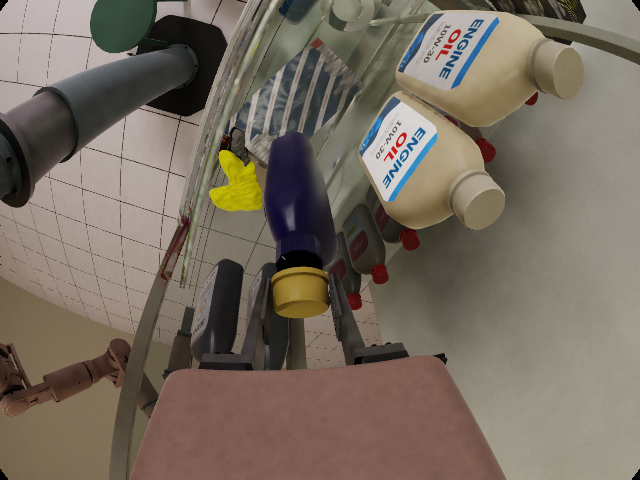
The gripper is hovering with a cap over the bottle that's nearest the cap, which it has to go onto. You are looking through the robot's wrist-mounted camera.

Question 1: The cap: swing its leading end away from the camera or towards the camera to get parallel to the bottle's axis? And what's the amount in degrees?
13 degrees away
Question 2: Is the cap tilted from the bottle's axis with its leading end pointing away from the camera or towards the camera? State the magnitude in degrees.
13 degrees towards
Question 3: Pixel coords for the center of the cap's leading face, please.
(299, 280)
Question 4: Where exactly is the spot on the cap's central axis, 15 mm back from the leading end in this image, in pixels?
(301, 298)
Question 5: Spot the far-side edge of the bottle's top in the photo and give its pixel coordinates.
(300, 281)
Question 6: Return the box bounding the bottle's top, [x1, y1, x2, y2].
[275, 249, 322, 281]
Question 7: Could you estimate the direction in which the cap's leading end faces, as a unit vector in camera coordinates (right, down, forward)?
[-0.09, -0.82, 0.56]
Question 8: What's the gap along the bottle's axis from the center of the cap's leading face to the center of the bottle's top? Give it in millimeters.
15.0 mm
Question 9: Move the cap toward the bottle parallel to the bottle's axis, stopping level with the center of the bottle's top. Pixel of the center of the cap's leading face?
(299, 266)
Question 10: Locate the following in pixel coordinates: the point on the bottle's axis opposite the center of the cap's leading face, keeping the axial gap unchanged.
(300, 280)
